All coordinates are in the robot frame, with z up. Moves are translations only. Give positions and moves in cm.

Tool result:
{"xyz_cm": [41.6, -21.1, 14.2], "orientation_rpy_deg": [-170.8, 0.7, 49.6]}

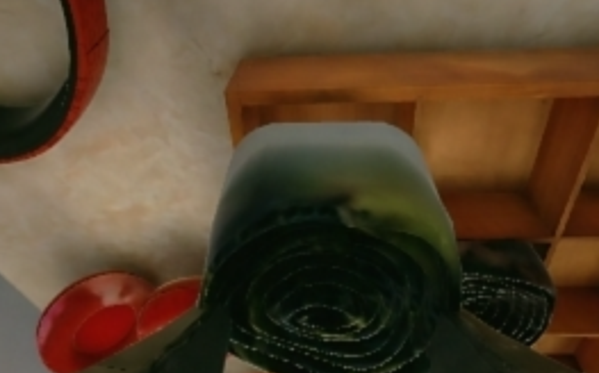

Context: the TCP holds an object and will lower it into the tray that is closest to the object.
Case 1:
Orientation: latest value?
[-170.8, 0.7, 49.6]
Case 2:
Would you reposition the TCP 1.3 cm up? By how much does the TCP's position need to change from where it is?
[0.0, 0.0, 1.3]
